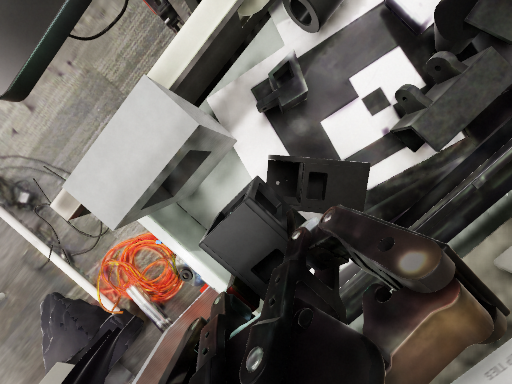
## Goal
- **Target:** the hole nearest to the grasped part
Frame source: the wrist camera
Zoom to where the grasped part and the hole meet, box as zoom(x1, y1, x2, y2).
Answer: zoom(90, 70, 310, 290)
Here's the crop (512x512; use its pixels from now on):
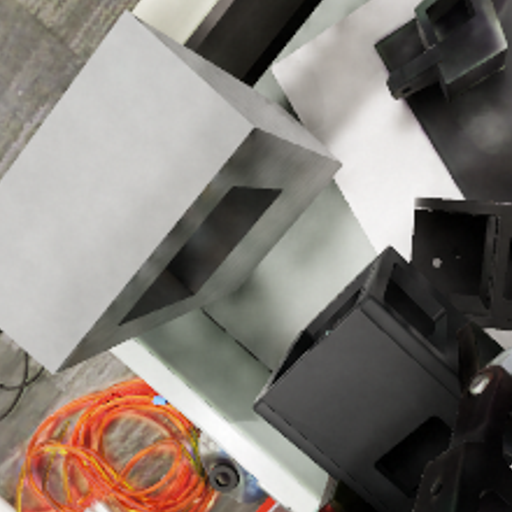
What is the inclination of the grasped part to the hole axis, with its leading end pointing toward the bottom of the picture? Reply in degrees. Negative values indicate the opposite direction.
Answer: -0.3
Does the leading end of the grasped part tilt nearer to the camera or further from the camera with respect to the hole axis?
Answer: nearer
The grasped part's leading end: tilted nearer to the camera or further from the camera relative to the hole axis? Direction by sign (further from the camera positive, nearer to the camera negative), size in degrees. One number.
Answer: -6.6
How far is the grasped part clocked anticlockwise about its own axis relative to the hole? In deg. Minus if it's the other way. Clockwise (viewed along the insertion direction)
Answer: 9.0
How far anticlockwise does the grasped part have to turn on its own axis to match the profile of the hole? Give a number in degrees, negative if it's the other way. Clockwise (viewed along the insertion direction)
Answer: -9.0
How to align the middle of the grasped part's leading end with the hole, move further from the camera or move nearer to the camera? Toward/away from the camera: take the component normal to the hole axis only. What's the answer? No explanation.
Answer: further
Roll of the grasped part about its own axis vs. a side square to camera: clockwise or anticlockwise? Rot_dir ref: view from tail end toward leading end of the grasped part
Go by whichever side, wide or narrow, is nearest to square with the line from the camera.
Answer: anticlockwise
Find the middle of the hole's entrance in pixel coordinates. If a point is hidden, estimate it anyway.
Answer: (210, 249)
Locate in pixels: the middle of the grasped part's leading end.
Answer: (325, 318)
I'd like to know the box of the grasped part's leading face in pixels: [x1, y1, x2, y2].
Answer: [249, 242, 389, 409]
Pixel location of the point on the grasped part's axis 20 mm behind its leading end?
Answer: (377, 365)
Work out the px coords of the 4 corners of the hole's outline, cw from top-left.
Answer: (232, 186), (284, 189), (195, 295), (116, 326)
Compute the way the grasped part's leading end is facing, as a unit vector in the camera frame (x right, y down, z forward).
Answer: [-0.72, -0.68, -0.15]
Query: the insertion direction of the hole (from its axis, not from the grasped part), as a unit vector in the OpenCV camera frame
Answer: [-0.74, -0.67, -0.04]
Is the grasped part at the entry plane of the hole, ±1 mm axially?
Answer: no
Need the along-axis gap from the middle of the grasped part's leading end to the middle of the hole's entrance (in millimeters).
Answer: 38.2
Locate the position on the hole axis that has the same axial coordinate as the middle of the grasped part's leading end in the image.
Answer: (308, 337)
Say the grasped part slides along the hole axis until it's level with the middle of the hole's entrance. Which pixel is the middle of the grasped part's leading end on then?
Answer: (222, 225)
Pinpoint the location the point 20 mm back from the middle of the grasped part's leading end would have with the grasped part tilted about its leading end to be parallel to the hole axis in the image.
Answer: (379, 365)
